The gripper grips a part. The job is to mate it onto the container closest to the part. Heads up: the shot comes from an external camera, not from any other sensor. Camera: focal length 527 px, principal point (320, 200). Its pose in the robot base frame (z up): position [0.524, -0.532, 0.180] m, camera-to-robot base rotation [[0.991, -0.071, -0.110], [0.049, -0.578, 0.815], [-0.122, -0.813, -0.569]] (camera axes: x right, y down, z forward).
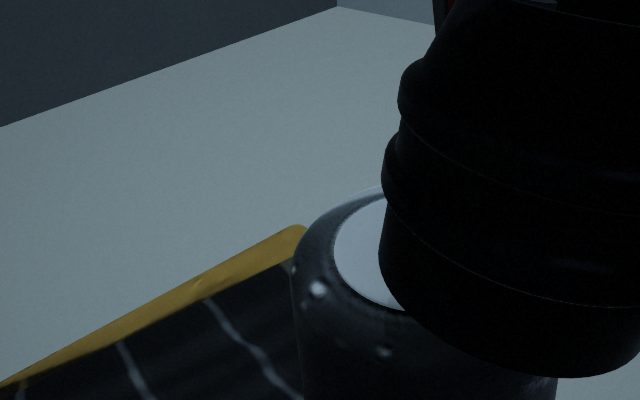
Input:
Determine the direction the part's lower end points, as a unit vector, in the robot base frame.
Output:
[-0.22, -0.07, -0.97]
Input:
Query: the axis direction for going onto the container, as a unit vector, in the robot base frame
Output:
[0.00, 0.00, -1.00]
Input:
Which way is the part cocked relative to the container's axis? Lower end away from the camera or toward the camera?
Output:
toward
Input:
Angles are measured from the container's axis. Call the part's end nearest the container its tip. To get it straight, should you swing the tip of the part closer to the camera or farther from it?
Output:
farther
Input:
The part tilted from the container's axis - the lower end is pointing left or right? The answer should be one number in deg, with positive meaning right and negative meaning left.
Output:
-12
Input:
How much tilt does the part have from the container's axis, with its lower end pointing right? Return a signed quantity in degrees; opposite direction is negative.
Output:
-12
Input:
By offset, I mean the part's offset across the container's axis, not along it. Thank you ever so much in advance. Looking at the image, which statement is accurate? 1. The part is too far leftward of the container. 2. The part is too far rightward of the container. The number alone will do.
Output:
2
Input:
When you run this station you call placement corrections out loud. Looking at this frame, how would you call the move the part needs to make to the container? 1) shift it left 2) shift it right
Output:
1
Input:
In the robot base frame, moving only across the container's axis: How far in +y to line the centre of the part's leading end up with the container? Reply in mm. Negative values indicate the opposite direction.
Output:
24
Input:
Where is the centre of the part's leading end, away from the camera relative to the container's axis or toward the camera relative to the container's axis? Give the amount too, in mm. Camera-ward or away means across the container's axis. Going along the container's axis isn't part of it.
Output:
toward, 20 mm
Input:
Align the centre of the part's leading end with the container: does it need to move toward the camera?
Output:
no
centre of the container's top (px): (421, 244)
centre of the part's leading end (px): (505, 275)
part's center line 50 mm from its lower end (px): (583, 61)
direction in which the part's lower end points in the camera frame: [-0.10, 0.85, 0.52]
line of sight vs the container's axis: 50°
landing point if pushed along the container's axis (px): (502, 303)
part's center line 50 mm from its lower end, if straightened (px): (527, 68)
